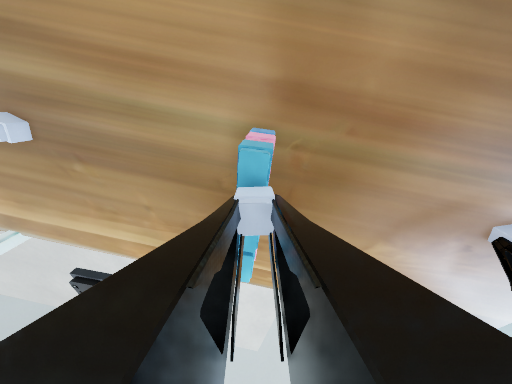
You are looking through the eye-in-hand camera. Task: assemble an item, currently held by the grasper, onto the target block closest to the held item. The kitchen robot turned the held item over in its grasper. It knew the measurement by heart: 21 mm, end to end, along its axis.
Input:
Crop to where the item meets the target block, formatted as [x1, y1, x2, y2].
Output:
[200, 110, 340, 250]
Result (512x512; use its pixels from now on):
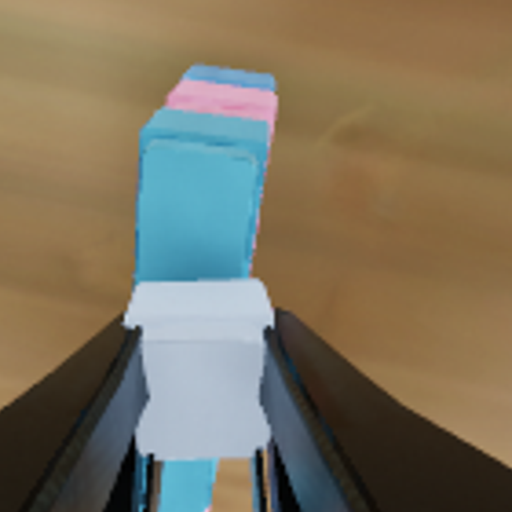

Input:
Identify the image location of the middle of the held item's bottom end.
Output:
(200, 339)

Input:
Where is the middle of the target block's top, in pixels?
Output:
(188, 266)

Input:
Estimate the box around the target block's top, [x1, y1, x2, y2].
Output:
[130, 143, 259, 367]

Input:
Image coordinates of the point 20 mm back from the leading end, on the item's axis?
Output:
(200, 399)

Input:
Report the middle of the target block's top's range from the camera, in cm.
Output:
9.3 cm

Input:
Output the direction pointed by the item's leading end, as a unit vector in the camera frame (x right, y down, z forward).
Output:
[-0.01, -0.33, 0.94]

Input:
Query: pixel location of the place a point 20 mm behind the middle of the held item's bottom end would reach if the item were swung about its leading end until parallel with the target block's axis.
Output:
(182, 422)

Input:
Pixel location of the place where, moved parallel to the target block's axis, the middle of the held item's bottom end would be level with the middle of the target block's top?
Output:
(204, 322)

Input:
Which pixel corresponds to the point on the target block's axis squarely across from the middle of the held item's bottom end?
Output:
(183, 281)

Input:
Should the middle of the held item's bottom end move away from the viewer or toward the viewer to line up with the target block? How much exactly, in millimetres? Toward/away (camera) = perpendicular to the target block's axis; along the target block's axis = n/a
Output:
Toward, 9.7 mm

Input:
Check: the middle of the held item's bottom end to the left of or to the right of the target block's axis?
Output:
Right

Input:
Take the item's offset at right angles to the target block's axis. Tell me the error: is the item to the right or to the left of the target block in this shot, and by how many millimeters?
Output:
To the right, 4.9 millimeters

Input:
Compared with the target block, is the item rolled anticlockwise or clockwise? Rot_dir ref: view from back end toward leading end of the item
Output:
Anticlockwise

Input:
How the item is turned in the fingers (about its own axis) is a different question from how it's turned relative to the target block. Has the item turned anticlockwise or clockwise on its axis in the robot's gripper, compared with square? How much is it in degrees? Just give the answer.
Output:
Anticlockwise, 1°

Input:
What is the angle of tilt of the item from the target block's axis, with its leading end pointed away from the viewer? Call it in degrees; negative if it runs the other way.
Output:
12

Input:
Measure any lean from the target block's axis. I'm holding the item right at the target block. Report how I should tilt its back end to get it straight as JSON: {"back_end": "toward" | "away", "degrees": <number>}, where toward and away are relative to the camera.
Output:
{"back_end": "away", "degrees": 12}

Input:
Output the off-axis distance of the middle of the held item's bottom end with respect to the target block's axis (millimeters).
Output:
10.8 mm
